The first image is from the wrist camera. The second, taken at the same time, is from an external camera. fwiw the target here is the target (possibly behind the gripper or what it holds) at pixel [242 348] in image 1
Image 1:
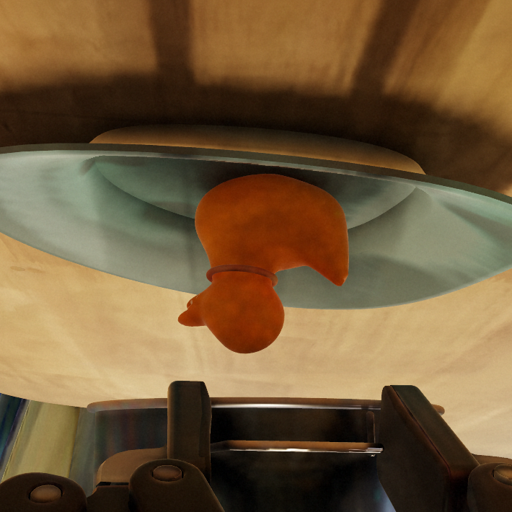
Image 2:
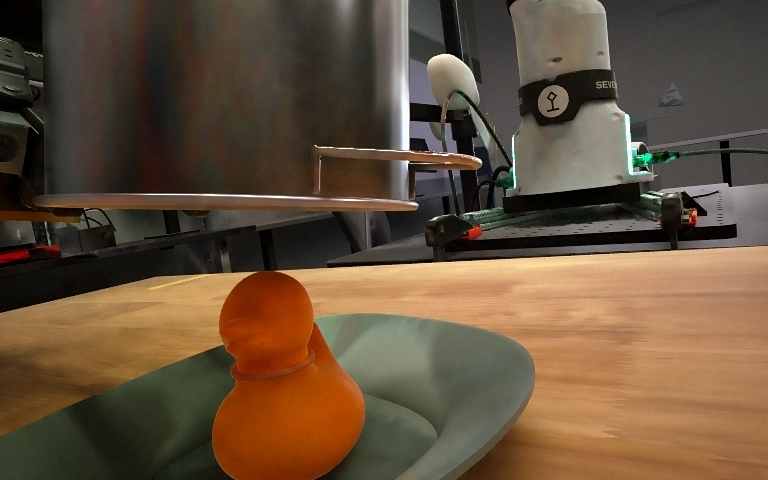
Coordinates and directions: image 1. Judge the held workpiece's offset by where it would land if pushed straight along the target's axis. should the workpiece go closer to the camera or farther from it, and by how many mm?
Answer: farther from the camera, 10 mm

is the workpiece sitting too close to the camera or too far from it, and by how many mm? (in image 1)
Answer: too close to the camera, 10 mm

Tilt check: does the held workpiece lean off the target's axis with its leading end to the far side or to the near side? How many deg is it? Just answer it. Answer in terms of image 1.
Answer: near side, 6°

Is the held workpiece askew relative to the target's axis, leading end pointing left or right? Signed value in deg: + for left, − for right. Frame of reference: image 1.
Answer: +6

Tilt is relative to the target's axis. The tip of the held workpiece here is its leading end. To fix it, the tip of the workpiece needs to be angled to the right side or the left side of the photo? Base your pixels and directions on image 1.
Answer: It needs to be angled to the right side.

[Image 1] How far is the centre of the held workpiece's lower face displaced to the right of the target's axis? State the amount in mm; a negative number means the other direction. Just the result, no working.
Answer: +7

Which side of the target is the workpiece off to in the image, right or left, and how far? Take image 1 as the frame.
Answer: Right, 7 mm
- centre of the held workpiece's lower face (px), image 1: (260, 406)
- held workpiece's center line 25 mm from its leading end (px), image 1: (262, 502)
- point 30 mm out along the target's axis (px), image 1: (232, 452)
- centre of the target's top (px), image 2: (262, 276)
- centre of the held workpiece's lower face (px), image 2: (243, 209)
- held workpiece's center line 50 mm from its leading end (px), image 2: (242, 25)
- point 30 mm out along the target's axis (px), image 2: (243, 159)
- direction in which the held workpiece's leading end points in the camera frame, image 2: [0.00, 1.00, 0.04]
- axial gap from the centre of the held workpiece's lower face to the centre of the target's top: 18 mm
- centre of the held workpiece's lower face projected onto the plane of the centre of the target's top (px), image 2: (253, 272)
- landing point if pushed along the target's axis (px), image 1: (266, 343)

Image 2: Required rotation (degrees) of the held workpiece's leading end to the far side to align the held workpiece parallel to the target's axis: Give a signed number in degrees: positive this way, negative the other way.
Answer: +1
